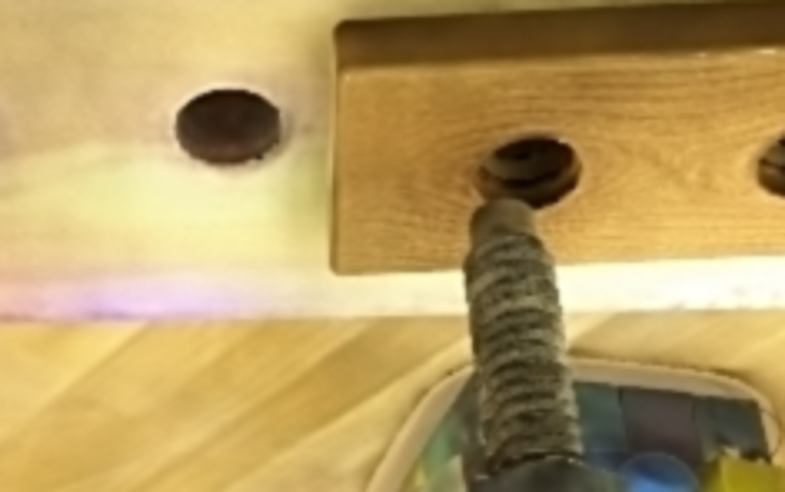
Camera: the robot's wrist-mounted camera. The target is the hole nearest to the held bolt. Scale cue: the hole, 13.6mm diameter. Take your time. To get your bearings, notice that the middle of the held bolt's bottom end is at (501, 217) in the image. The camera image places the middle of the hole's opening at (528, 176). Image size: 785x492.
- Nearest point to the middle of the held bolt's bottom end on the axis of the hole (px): (534, 213)
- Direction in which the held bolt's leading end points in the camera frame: [-0.01, -0.87, 0.49]
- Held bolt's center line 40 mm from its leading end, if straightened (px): (542, 487)
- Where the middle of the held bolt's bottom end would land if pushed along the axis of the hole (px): (495, 180)
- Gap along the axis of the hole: 6.1 mm
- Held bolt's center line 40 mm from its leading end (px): (537, 488)
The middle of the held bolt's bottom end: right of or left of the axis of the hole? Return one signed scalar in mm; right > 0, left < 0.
-4.1
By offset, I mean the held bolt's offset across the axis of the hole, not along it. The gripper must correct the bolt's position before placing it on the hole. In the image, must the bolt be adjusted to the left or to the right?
To the right
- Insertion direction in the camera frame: [-0.03, -0.87, 0.49]
